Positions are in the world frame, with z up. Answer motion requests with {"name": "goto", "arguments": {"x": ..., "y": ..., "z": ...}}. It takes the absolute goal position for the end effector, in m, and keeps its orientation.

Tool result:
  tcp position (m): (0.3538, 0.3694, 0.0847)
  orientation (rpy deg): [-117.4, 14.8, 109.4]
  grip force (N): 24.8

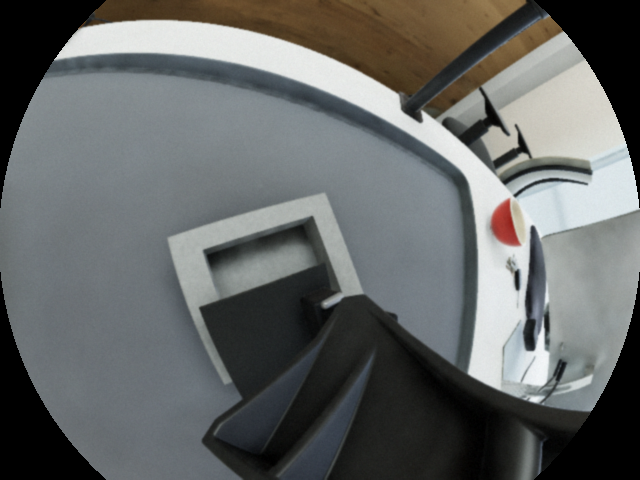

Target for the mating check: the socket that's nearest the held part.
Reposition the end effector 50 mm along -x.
{"name": "goto", "arguments": {"x": 0.3038, "y": 0.3694, "z": 0.0847}}
